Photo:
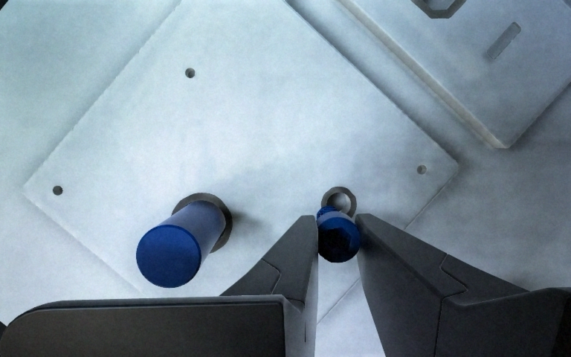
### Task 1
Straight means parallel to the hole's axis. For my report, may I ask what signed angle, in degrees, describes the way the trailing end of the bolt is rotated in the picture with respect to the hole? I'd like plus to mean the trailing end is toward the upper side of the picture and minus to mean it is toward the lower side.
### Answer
-2°

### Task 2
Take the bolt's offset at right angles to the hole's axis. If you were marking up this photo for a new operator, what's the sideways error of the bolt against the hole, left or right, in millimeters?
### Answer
Left, 4.3 mm

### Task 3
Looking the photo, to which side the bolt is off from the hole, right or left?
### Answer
Left

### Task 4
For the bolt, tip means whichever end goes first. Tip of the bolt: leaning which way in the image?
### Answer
Right

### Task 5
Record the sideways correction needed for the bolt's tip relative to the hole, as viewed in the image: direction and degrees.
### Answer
Left, 3°

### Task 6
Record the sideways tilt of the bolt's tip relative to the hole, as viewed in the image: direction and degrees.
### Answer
Right, 3°

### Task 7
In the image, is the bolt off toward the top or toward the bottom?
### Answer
Bottom

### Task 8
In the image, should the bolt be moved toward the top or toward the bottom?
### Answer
Top
